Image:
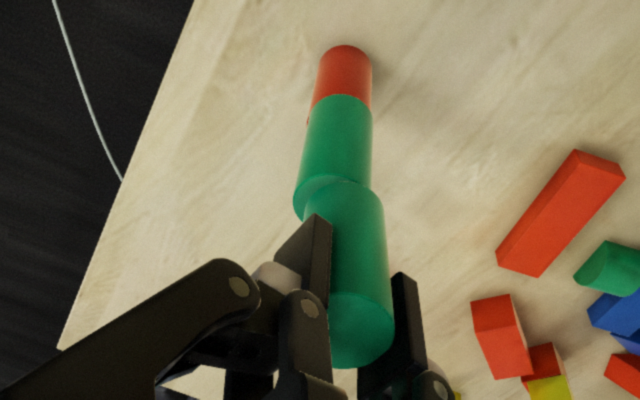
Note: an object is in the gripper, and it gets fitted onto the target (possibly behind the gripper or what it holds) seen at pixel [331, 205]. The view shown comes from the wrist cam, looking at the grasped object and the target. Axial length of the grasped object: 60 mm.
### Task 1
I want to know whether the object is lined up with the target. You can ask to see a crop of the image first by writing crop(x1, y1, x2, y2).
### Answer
crop(220, 120, 490, 390)
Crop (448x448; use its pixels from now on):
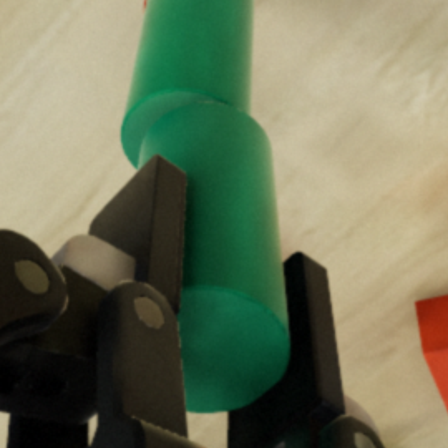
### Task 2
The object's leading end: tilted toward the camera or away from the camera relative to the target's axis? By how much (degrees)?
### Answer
8° away
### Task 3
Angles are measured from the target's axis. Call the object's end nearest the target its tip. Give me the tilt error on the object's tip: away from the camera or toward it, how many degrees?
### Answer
Away from the camera, 8°
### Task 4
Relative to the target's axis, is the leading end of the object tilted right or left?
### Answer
Left
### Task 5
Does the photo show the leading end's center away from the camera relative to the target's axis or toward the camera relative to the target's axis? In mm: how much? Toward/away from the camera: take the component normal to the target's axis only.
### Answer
0.7 mm away
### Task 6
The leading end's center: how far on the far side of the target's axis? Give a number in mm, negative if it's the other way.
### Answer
0.7
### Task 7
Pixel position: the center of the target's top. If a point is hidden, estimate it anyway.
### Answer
(185, 142)
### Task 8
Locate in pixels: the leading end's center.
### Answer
(206, 158)
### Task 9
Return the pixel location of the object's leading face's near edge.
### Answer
(212, 100)
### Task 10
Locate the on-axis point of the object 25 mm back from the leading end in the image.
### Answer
(204, 227)
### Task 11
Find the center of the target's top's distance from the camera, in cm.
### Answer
20.7 cm
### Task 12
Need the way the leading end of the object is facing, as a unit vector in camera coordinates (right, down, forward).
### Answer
[0.05, -0.53, 0.85]
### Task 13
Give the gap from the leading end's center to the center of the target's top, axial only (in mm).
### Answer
3.9
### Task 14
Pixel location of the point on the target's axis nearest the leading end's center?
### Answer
(183, 153)
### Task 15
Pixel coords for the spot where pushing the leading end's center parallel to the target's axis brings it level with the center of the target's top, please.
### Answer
(207, 146)
